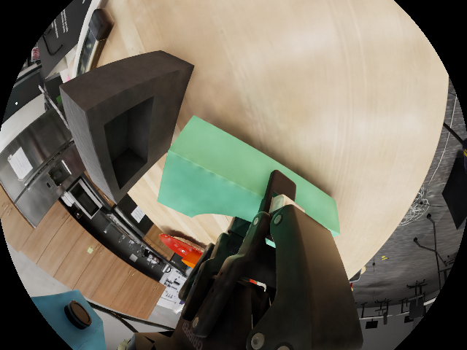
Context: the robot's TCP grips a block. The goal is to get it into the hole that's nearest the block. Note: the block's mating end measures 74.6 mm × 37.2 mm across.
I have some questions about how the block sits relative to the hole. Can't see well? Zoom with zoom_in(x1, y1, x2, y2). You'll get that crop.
zoom_in(70, 0, 290, 220)
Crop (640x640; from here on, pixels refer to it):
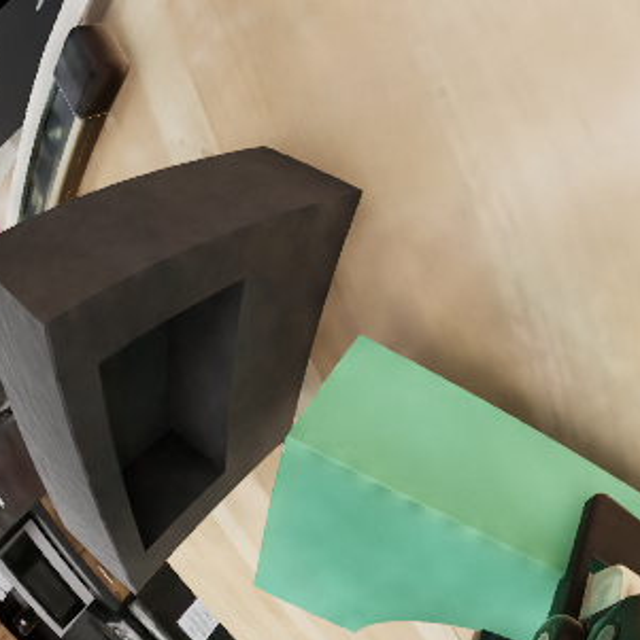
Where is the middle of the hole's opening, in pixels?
[179, 433]
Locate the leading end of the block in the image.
[293, 476]
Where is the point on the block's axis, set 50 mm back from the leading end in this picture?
[458, 557]
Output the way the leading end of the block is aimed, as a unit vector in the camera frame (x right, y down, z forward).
[-0.86, -0.44, -0.26]
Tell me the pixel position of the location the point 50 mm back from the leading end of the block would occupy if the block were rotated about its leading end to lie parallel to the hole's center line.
[450, 583]
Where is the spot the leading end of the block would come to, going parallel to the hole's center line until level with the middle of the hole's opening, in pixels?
[204, 411]
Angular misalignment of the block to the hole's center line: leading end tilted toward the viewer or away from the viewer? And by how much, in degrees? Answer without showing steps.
toward, 8°
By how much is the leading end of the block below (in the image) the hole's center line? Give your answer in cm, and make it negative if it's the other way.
-0.90
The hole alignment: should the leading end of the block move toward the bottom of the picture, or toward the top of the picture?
down
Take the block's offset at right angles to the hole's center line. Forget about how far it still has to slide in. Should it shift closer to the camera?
Yes
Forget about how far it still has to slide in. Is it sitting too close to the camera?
No
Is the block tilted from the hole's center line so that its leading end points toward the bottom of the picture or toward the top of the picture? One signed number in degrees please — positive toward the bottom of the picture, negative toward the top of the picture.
9
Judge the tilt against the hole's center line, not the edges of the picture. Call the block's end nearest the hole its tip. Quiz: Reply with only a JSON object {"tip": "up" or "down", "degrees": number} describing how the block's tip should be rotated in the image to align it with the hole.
{"tip": "up", "degrees": 9}
